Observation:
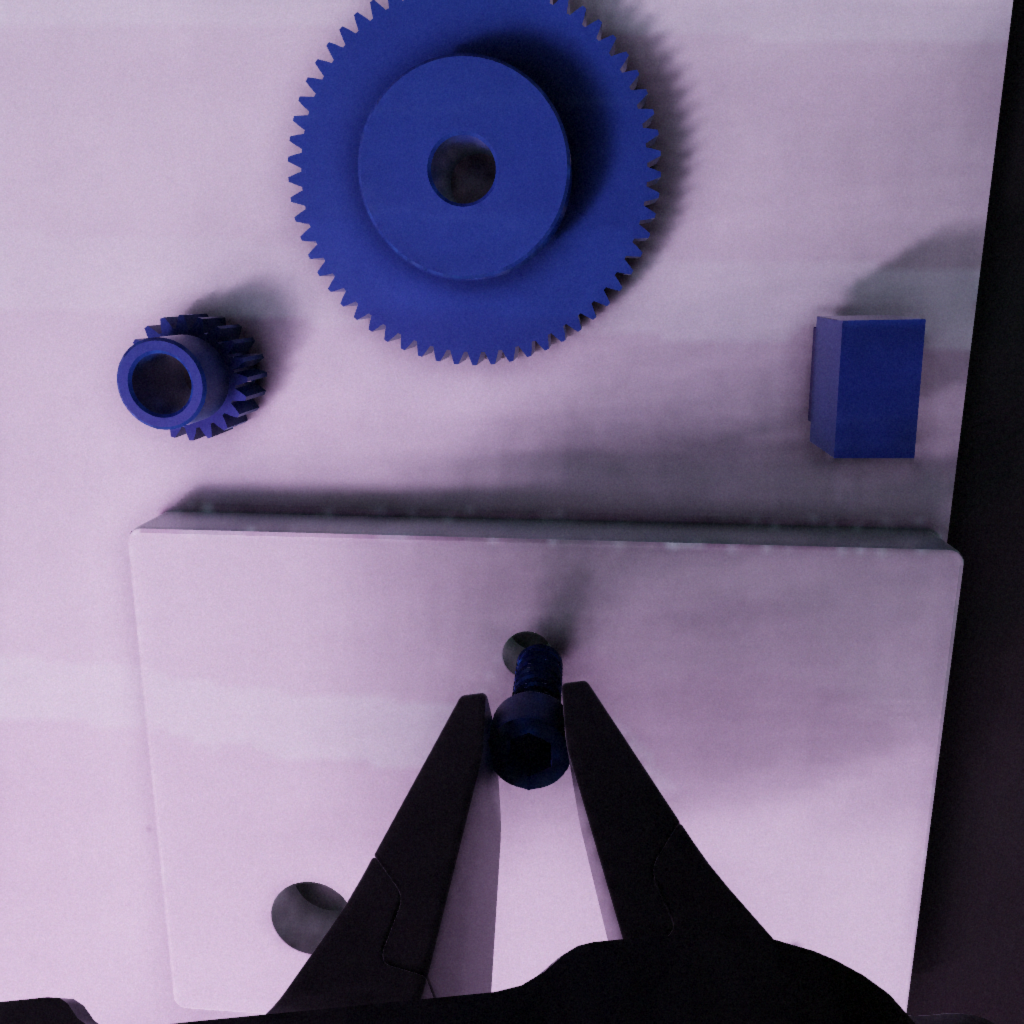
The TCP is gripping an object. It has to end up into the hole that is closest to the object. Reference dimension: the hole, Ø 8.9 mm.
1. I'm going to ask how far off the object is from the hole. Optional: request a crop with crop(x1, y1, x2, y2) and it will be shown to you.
crop(450, 580, 610, 740)
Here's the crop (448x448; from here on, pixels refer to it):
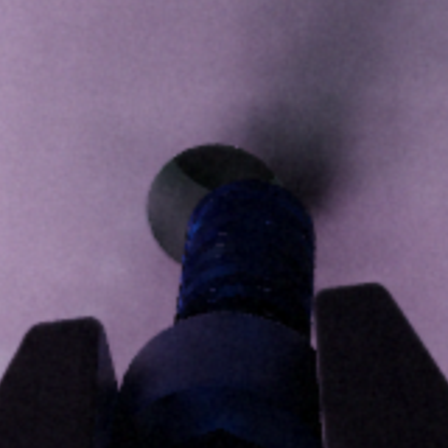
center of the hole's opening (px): [216, 210]
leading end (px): [251, 232]
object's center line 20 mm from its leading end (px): [231, 399]
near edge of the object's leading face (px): [260, 174]
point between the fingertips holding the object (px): [199, 365]
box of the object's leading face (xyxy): [186, 174, 316, 289]
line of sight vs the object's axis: 28 degrees
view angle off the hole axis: 23 degrees
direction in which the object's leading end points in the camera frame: [0.08, -0.32, 0.94]
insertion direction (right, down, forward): [0.09, -0.24, 0.97]
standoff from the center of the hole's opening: 2.9 mm
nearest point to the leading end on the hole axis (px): [213, 228]
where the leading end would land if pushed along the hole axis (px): [253, 214]
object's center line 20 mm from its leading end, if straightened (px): [231, 372]
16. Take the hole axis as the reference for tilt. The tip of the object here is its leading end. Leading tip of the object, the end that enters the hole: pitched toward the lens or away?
Toward the lens
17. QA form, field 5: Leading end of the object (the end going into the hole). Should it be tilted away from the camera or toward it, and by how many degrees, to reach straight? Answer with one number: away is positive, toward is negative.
5°
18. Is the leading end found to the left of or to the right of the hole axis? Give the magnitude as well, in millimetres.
right, 2.4 mm
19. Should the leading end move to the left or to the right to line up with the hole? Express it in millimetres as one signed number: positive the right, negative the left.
-2.4
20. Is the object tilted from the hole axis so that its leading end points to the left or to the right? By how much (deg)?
left, 1 degree
